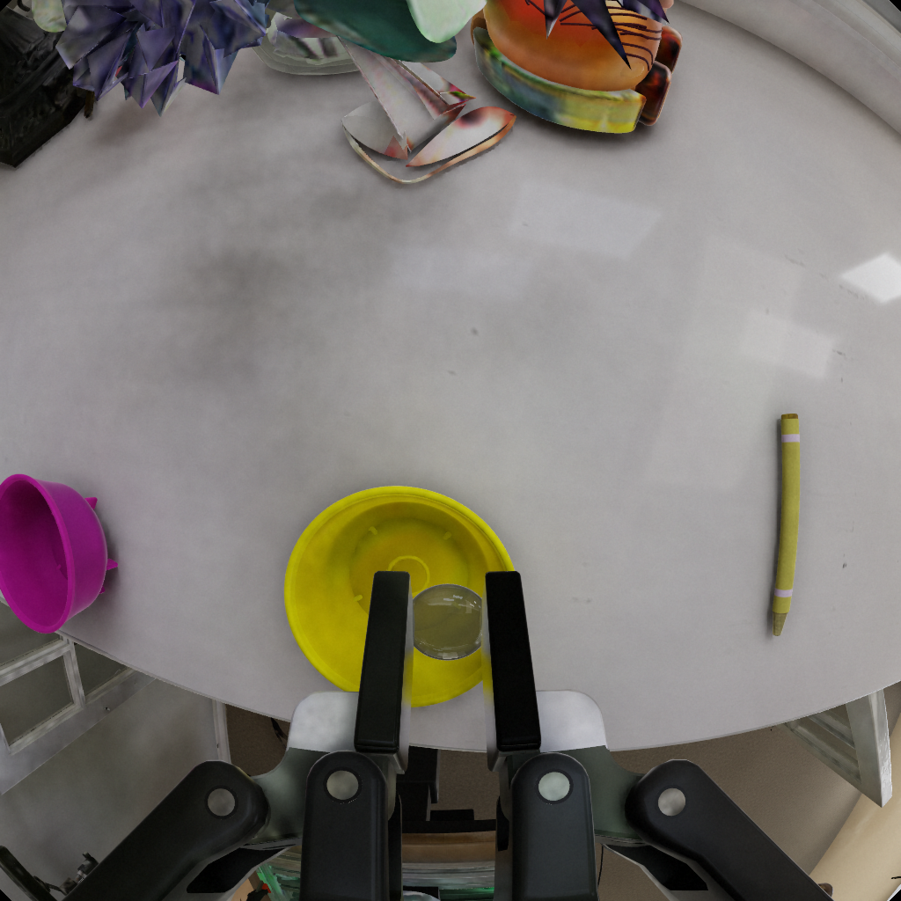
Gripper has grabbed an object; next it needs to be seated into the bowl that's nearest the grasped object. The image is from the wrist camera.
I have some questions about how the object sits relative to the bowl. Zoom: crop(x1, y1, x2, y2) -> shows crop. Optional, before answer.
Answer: crop(170, 371, 700, 901)
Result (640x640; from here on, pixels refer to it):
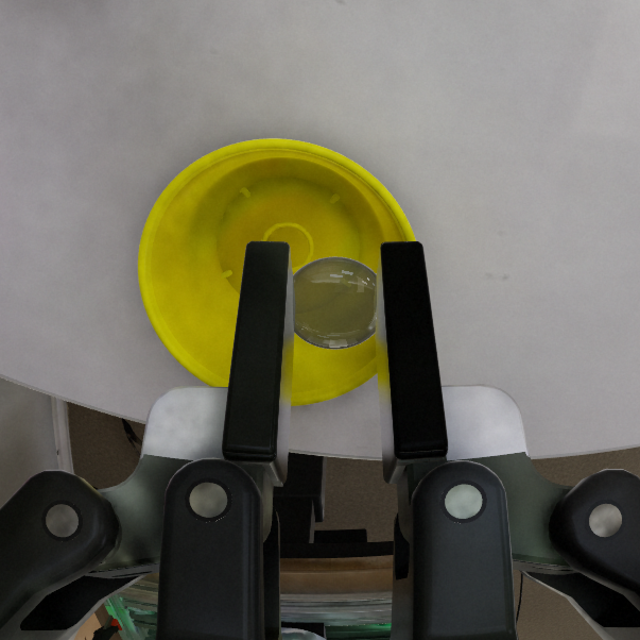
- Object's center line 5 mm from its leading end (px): x=335, y=309
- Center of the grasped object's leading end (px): x=335, y=296
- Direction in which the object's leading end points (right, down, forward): [-0.02, -0.14, 0.99]
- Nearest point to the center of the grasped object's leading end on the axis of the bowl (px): x=272, y=295
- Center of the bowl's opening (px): x=275, y=284
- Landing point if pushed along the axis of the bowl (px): x=334, y=286
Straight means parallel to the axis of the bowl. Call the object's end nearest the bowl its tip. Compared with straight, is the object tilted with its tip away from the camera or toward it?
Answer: It's tilted with its tip toward the camera.
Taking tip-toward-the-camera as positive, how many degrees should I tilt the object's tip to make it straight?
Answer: -10 degrees
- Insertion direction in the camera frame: [-0.02, 0.03, 1.00]
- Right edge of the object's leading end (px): x=382, y=301
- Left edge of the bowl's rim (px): x=144, y=260
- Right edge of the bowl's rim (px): x=411, y=301
